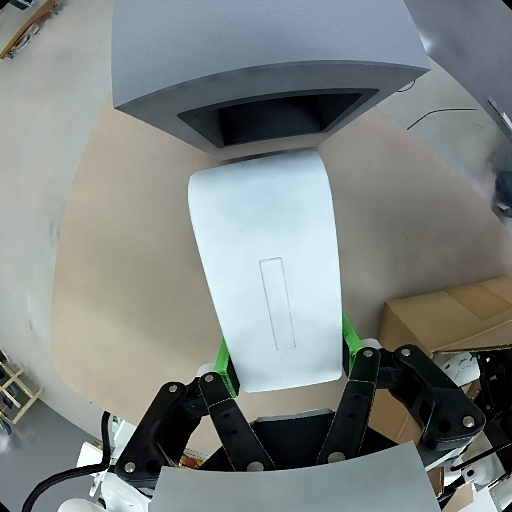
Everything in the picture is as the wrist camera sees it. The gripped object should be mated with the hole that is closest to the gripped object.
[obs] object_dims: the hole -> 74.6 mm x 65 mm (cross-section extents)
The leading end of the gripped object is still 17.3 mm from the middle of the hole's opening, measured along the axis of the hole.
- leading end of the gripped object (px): [254, 161]
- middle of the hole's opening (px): [276, 122]
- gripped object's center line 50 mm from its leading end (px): [270, 249]
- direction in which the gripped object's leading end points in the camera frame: [-0.19, -0.94, -0.29]
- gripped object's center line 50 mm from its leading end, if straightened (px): [269, 250]
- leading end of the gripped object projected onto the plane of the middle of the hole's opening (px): [248, 131]
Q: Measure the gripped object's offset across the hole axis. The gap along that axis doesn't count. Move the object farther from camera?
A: No
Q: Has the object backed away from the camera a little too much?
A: Yes
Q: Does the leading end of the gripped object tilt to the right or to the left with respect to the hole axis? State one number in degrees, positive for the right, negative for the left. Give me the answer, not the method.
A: -1.1
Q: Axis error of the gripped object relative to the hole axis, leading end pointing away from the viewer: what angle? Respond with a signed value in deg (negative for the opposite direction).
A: -1.4
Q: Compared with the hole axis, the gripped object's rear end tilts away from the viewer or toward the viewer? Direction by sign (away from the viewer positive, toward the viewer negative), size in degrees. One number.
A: 1.4
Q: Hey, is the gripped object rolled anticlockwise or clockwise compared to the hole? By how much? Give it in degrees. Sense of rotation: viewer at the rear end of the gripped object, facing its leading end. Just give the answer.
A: anticlockwise, 0.4 degrees
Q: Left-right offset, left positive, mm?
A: 14.9 mm
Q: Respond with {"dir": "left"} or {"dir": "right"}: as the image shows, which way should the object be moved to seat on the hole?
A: {"dir": "right"}
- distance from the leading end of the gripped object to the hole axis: 17.1 mm
